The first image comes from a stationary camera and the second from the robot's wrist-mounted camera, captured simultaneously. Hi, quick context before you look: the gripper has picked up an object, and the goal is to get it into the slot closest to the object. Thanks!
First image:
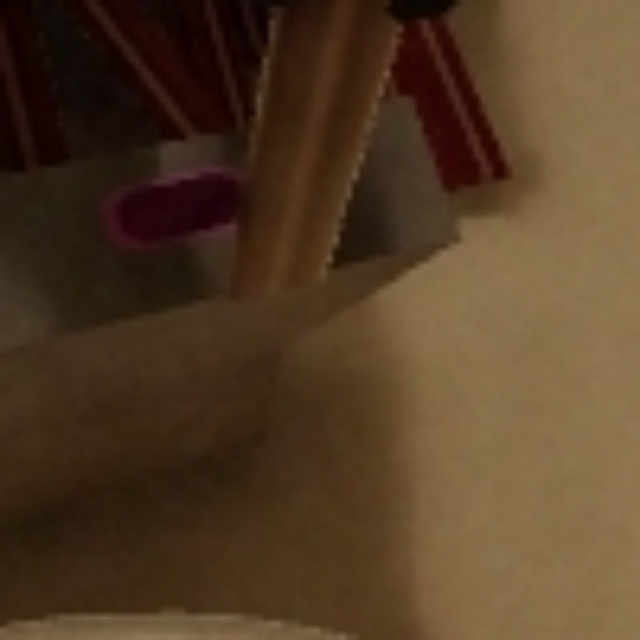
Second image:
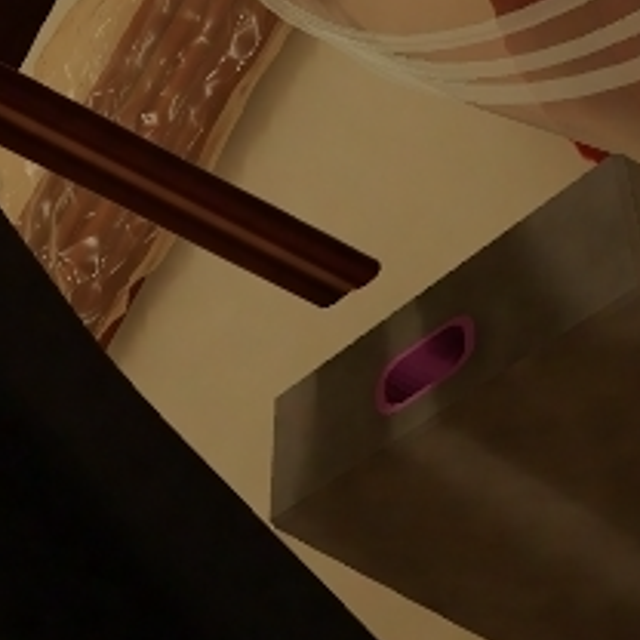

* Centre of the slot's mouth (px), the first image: (182, 207)
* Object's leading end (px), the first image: (276, 281)
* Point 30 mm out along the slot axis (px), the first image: (299, 93)
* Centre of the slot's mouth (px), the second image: (423, 365)
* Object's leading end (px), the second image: (348, 284)
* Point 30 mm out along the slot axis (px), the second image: (31, 149)
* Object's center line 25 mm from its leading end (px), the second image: (60, 135)
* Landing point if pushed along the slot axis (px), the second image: (393, 308)
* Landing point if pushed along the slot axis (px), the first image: (262, 291)

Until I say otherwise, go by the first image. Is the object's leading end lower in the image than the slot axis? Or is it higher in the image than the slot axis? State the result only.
Lower

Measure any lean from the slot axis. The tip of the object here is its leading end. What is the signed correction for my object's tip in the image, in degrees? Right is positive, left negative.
-9°

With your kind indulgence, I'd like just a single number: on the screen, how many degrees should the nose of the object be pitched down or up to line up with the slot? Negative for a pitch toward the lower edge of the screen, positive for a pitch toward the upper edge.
+6°
